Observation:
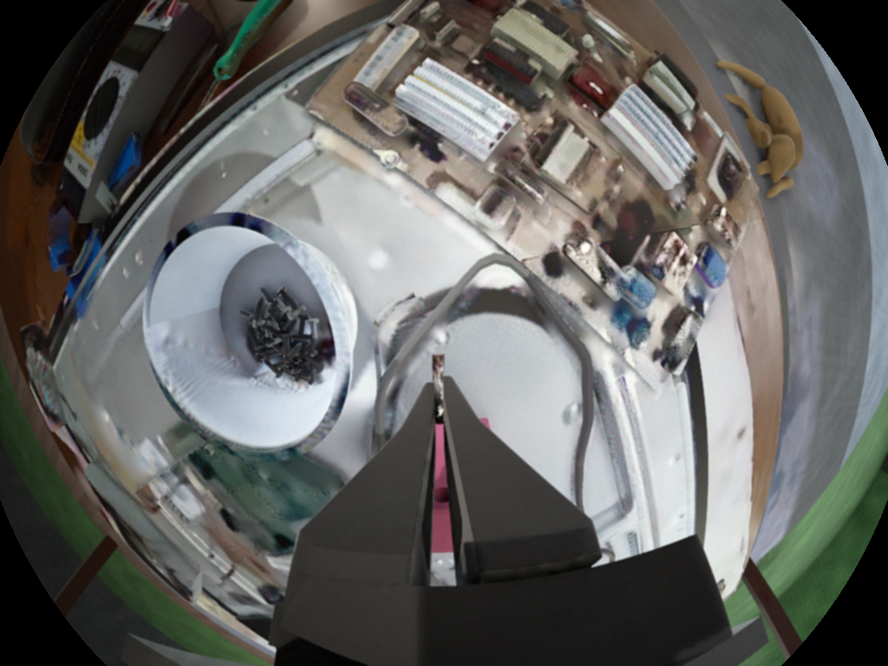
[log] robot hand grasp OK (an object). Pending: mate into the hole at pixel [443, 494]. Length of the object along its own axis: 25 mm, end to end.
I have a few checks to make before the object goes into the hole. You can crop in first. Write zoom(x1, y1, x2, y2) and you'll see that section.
zoom(370, 340, 630, 600)
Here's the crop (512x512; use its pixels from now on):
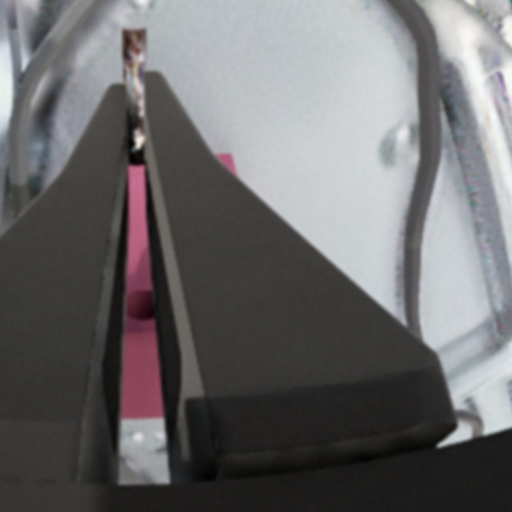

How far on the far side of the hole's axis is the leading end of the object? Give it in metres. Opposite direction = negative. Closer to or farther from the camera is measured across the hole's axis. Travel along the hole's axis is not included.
0.008

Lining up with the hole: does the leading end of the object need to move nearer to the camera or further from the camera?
nearer

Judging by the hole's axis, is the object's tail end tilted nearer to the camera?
no

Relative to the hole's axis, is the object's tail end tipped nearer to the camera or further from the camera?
further
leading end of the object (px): (136, 161)
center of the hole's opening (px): (143, 304)
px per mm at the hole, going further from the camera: 3.4
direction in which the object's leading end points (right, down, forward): [0.03, 0.99, 0.16]
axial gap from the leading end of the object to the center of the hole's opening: 0.029 m
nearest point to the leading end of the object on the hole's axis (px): (137, 184)
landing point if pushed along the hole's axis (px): (142, 278)
